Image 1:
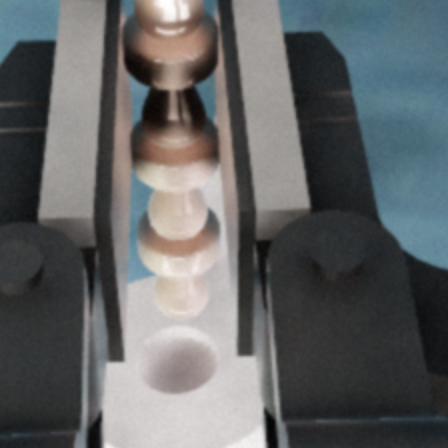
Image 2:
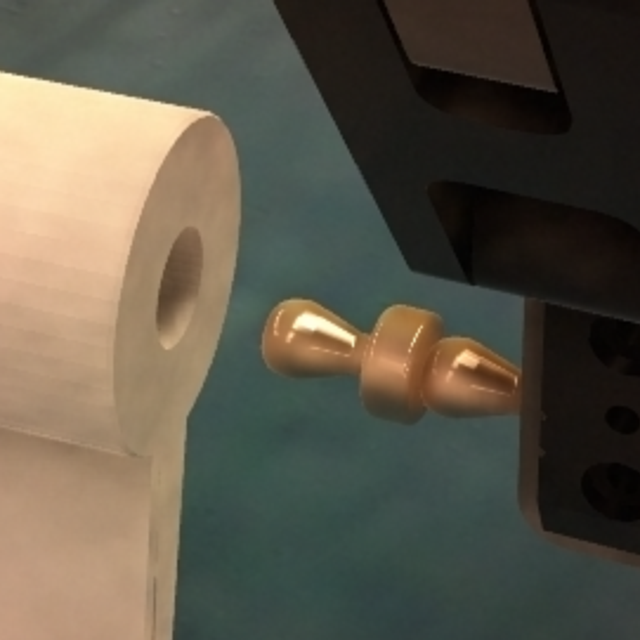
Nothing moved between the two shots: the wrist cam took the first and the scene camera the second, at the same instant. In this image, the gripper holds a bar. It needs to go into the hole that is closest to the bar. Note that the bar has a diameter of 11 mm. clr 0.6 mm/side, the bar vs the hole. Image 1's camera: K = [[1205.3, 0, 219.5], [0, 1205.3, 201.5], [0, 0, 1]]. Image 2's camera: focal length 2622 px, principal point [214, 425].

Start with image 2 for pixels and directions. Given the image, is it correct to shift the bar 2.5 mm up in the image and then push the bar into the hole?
Not yet. Swing the bar's rear end 3° away from the camera, pivoting on its leading end. Then make that move, and guide it straight in.
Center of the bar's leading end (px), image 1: [181, 304]
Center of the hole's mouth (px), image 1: [177, 359]
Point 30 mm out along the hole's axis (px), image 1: [157, 214]
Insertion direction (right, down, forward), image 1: [0.06, 0.71, 0.71]
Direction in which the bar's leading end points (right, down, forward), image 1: [0.00, 0.70, 0.71]
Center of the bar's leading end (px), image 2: [270, 332]
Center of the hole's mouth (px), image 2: [180, 287]
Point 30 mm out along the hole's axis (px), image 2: [478, 350]
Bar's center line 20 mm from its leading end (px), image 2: [468, 381]
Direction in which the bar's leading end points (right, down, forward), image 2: [-0.91, -0.24, 0.33]
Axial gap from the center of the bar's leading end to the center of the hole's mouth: 9.8 mm
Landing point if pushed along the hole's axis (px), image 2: [175, 312]
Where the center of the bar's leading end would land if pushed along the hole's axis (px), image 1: [187, 347]
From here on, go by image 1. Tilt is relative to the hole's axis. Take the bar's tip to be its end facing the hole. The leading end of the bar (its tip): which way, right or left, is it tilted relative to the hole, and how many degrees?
Left, 3°
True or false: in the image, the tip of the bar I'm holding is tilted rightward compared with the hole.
False
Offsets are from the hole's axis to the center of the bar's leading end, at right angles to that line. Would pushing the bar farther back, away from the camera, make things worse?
Yes
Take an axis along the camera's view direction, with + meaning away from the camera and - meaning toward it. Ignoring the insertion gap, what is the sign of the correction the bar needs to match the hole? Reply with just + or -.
-
